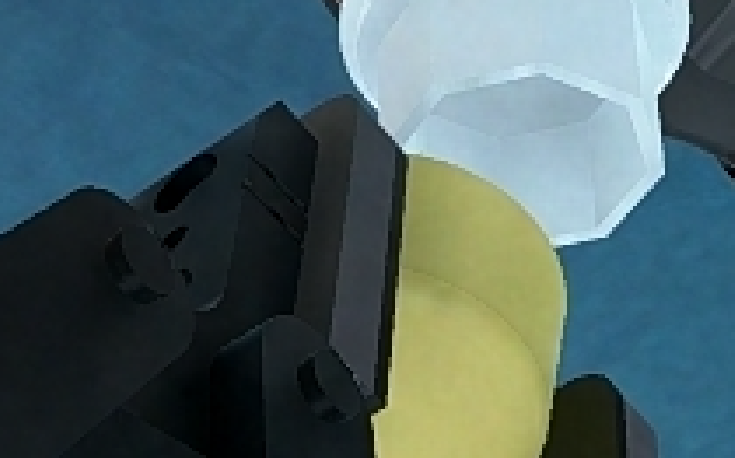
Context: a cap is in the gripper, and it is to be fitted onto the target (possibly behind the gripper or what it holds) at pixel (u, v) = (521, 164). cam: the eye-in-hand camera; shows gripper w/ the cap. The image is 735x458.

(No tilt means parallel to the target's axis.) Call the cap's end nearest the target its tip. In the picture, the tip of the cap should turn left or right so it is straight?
left
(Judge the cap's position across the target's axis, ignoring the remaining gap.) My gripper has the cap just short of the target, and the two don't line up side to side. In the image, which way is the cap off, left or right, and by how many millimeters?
Left, 11.7 mm
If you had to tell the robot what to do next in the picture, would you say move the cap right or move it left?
I'd say move it right.
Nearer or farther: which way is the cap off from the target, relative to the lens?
Farther
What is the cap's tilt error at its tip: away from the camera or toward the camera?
The tip is off by 12° away from the camera.
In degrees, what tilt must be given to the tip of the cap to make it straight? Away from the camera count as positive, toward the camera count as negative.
-12°
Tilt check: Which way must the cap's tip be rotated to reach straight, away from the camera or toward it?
The tip must be rotated 12° toward the camera.
